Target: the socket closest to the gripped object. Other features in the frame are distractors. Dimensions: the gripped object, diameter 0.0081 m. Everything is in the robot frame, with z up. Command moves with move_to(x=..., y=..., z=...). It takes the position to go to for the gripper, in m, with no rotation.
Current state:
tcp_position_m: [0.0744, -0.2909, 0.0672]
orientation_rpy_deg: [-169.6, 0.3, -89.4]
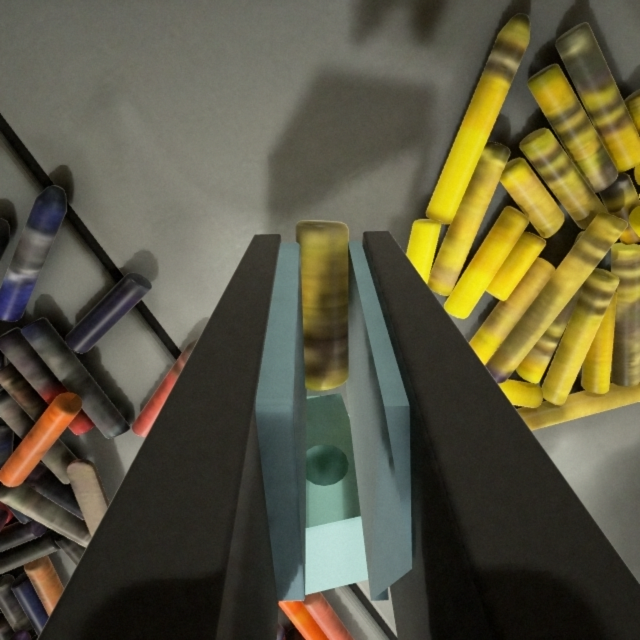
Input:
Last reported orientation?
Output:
[-169.6, 0.3, -89.4]
